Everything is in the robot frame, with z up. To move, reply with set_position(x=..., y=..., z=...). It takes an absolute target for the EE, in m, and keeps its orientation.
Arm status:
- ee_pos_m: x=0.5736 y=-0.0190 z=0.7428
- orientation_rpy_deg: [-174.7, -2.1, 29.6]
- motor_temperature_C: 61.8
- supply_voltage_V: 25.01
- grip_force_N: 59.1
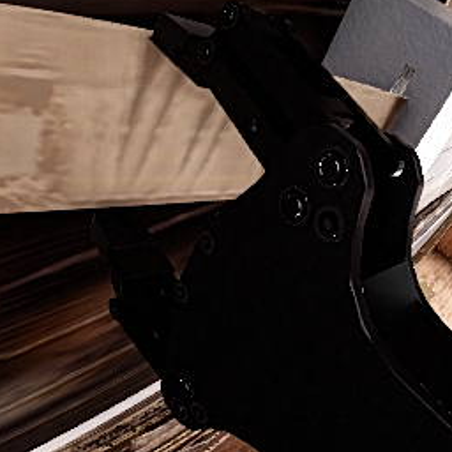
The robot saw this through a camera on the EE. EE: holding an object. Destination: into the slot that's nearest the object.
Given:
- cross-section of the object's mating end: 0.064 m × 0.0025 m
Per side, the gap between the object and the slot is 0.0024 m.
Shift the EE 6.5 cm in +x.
set_position(x=0.6386, y=-0.0190, z=0.7428)
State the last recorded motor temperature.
61.8 C
